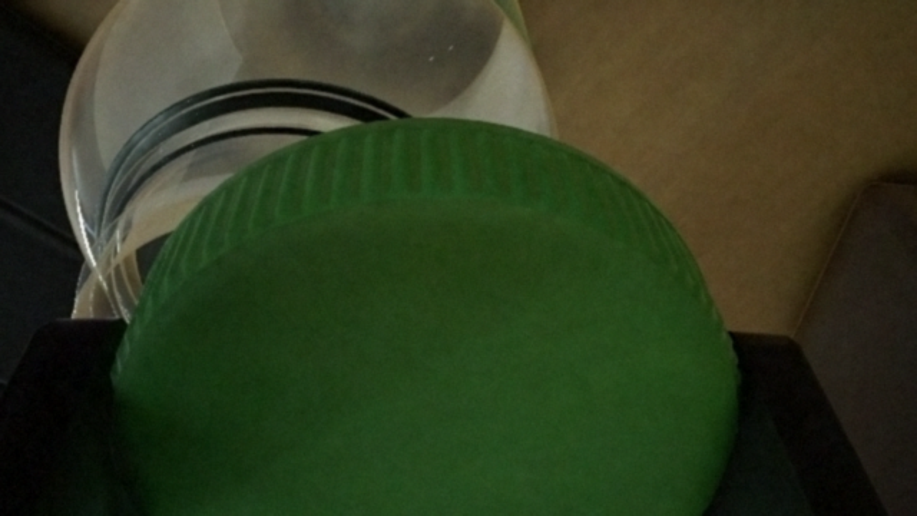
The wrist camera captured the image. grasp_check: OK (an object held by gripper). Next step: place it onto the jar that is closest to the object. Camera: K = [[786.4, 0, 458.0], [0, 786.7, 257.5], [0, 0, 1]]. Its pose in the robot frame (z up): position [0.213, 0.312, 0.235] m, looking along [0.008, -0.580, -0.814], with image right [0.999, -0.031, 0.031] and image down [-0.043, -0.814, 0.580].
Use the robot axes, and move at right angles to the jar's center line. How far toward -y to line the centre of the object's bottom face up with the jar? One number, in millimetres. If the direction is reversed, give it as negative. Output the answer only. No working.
7
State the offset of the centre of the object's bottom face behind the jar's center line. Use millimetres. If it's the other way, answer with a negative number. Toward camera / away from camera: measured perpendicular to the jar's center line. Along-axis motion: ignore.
-10
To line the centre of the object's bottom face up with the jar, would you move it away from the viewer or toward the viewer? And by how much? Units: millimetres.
10 mm away
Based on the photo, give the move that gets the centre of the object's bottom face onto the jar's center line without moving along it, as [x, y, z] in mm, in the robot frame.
[-18.2, -6.7, 0.0]
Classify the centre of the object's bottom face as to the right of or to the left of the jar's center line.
right
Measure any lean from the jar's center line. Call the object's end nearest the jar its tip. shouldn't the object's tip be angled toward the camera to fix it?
yes
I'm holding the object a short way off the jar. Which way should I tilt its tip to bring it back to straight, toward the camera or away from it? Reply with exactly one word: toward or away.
toward
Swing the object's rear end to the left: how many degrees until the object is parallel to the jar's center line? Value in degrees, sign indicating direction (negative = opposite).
1.0
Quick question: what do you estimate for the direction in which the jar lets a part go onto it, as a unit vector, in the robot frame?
[0.00, 0.00, -1.00]
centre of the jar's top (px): (278, 377)
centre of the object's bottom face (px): (428, 380)
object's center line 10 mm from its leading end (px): (430, 452)
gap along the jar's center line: 9 mm
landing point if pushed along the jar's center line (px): (428, 327)
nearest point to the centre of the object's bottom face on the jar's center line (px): (266, 432)
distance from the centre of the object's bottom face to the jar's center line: 19 mm
